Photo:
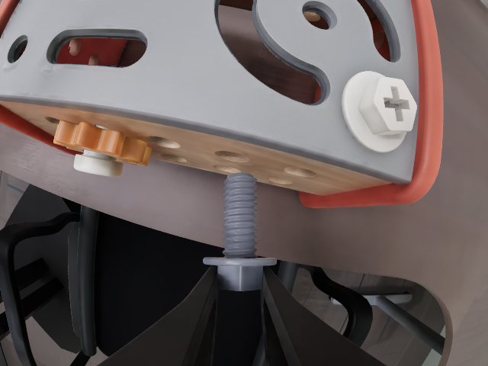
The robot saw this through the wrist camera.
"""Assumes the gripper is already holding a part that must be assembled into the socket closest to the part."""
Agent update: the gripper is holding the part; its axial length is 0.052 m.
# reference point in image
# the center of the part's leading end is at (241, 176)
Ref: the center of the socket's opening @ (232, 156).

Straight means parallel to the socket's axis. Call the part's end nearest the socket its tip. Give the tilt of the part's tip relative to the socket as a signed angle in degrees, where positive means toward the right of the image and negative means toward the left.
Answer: -10°

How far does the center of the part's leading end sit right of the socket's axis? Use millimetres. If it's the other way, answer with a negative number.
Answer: 6.4

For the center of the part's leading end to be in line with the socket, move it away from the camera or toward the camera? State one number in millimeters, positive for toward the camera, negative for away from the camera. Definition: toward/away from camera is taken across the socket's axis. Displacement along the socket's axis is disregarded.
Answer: 1.2

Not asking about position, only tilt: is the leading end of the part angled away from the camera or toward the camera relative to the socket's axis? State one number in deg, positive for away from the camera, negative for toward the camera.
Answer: 10

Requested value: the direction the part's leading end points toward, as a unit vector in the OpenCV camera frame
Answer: [0.01, -0.95, 0.30]

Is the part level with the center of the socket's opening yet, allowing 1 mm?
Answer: No

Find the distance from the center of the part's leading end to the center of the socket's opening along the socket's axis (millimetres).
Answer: 8.5 mm

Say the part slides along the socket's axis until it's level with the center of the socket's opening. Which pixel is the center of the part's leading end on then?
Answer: (245, 160)
